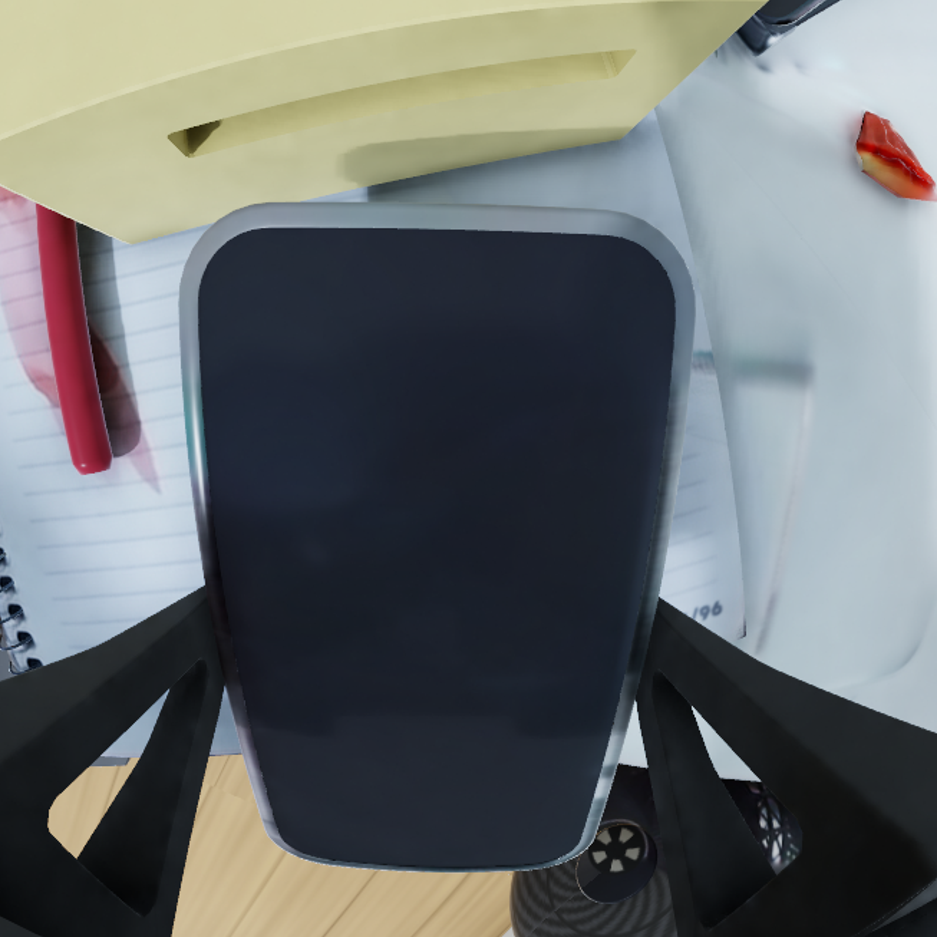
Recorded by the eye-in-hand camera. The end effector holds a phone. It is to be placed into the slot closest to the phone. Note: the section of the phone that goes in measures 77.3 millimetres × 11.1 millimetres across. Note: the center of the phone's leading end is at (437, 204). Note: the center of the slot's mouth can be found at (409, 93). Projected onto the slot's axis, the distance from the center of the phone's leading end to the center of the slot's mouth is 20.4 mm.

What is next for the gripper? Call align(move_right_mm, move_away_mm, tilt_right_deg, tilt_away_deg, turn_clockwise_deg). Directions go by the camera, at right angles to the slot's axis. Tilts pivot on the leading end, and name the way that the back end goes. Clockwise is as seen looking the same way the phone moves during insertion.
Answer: align(-0.3, 4.6, 15, -9, 6)
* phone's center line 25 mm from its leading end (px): (434, 373)
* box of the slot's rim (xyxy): [164, 48, 639, 159]
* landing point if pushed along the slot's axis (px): (408, 81)
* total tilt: 17.2 degrees
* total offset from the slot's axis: 4.6 mm
